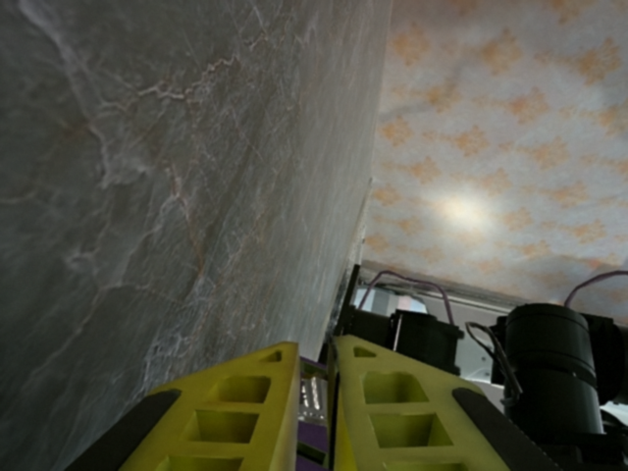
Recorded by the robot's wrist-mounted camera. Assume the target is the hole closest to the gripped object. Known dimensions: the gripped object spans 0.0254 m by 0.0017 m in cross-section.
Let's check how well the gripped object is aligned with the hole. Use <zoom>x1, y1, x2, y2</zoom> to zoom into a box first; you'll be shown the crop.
<zoom>190, 261, 400, 471</zoom>
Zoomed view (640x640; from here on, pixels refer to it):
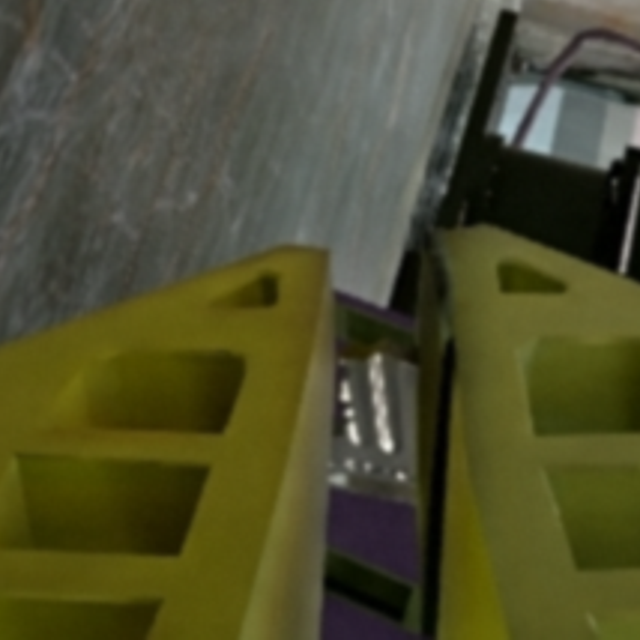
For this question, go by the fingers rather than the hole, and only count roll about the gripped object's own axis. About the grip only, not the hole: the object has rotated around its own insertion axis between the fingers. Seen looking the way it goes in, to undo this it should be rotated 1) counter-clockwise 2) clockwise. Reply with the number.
1
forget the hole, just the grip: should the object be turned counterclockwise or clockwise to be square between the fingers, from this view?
counterclockwise
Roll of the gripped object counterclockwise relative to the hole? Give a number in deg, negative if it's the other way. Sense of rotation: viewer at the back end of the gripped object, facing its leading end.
12
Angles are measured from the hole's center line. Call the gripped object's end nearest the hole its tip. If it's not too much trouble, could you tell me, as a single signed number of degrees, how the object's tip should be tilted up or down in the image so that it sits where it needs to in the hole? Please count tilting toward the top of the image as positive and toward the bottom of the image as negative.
-4°
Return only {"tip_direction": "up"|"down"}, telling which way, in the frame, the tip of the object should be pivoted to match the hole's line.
{"tip_direction": "down"}
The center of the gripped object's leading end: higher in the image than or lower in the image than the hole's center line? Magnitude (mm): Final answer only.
6.4 mm lower
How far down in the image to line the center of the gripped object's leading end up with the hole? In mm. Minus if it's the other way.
-6.4
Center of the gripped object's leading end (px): [393, 492]
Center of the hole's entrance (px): [326, 568]
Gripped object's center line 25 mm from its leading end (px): [389, 434]
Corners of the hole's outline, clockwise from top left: [254, 517], [413, 588], [402, 623], [240, 549]
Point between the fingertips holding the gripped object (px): [378, 282]
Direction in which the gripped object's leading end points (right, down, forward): [0.03, 0.64, 0.77]
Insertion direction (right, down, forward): [0.02, 0.69, 0.73]
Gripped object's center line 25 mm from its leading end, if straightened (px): [392, 418]
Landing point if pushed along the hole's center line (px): [396, 613]
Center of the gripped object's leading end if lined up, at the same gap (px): [299, 436]
